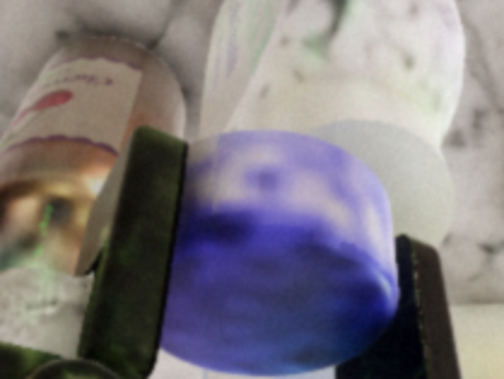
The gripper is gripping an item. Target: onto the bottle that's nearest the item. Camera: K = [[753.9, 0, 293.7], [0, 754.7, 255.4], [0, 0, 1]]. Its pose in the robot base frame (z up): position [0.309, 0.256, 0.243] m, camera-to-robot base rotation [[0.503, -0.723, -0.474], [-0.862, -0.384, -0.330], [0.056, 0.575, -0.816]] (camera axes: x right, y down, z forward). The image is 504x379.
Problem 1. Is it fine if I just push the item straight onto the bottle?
Not yet. Swing the item's back end 6° right and 17° to the near side, pivoting on its leading end. Shift the item 14.1 mm right and 7.0 mm to the far side. Then slide it straight on.
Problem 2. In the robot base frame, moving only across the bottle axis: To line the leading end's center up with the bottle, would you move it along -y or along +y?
-y
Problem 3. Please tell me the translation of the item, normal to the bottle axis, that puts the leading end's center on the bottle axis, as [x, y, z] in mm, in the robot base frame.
[3.1, -15.4, 0.0]
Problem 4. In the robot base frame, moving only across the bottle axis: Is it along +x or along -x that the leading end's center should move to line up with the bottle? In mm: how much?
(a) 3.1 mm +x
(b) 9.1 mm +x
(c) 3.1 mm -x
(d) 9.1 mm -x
a
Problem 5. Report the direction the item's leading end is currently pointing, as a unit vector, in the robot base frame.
[0.30, 0.09, -0.95]
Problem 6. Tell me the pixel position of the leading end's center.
(263, 221)
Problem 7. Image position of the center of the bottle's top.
(350, 216)
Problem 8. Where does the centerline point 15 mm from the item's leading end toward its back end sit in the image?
(259, 301)
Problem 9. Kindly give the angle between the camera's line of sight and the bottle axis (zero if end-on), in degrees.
33°
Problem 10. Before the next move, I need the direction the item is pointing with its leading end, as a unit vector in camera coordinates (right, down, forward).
[0.02, -0.80, 0.61]
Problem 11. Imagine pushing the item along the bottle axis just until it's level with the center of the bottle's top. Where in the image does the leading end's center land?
(262, 193)
